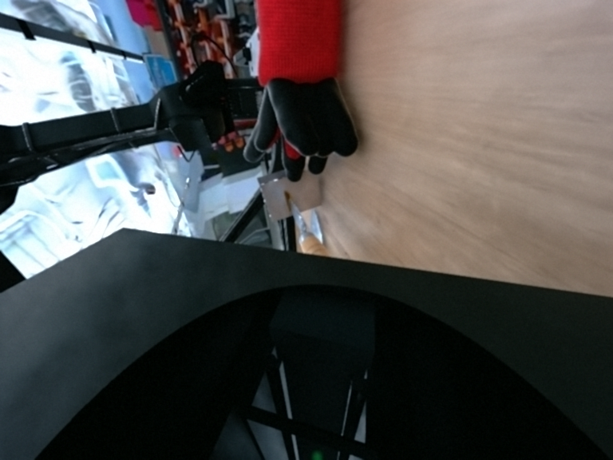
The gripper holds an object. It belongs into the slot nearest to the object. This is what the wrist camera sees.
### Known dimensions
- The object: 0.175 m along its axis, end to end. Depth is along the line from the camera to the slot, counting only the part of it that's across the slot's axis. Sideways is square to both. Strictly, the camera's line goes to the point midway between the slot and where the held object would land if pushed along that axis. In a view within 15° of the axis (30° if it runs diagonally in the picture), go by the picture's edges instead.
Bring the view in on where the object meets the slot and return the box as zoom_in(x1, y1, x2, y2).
zoom_in(270, 160, 370, 260)
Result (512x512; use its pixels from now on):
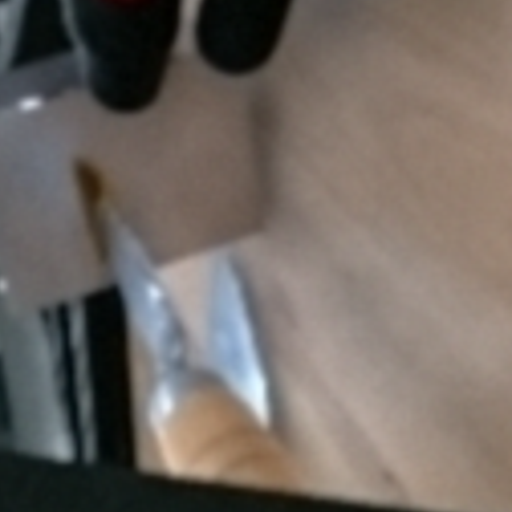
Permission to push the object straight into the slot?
No. Tilt the object's rear end 3.0° away from the camera, pivoting on its leading end. Then guide it straight in.
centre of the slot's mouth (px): (102, 210)
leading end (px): (97, 213)
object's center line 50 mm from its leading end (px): (164, 316)
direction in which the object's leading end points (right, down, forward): [-0.32, -0.50, 0.80]
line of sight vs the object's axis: 27.8°
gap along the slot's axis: 2 mm
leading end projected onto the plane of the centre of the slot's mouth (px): (95, 209)
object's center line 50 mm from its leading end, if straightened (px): (165, 328)
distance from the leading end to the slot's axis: 2 mm
